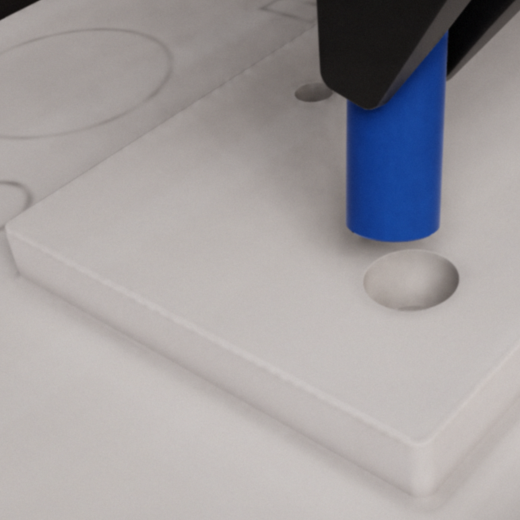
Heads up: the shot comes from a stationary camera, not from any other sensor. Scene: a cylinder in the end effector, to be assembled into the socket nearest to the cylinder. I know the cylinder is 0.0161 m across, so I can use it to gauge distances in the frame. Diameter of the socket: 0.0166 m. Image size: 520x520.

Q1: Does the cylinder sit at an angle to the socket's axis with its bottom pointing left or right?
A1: left
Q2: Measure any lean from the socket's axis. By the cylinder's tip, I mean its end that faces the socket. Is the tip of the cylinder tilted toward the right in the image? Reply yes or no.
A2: no
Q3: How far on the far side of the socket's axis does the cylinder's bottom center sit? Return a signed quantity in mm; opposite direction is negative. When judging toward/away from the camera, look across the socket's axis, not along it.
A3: 0
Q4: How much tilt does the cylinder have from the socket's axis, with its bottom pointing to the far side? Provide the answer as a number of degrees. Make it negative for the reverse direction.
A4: -16
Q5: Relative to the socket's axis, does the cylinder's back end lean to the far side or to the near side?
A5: far side
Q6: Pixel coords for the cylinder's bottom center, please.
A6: (392, 225)
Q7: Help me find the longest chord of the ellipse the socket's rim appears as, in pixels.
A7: 94 px
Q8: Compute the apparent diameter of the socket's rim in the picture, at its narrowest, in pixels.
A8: 59 px
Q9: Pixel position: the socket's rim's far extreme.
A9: (408, 249)
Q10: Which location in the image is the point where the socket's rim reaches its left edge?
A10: (363, 281)
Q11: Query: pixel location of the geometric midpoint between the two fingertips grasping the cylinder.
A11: (384, 90)
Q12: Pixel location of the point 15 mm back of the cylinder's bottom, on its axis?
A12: (394, 141)
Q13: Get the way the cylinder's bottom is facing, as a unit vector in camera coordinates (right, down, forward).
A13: [0.01, 0.94, 0.35]
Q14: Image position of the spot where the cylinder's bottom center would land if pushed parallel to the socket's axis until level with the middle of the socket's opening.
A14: (396, 280)
